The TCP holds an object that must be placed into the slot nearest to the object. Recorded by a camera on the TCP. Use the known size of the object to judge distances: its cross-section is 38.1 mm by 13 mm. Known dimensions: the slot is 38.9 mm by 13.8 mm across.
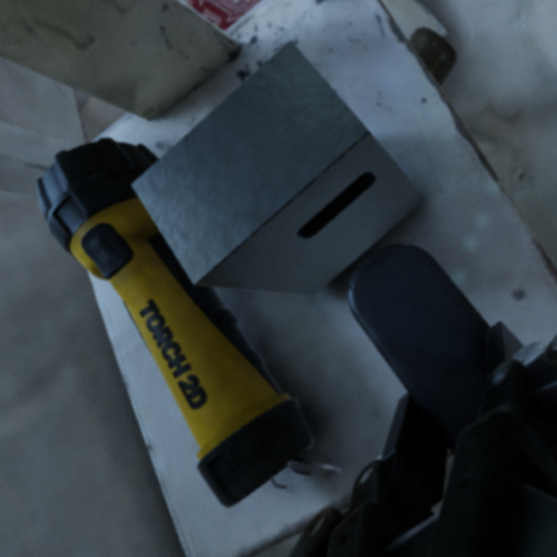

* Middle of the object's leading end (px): [371, 257]
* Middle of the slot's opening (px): [337, 206]
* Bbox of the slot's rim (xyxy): [293, 169, 378, 240]
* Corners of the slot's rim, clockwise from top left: [293, 234], [367, 169], [378, 179], [309, 240]
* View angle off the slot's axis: 65 deg
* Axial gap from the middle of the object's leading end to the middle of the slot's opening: 25.0 mm
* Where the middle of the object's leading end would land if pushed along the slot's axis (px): [335, 212]
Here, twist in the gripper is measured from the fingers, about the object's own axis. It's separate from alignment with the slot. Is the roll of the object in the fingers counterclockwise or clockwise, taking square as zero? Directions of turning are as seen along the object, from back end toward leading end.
Clockwise
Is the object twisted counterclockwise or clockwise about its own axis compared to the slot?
Clockwise
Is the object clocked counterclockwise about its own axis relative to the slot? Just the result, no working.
No
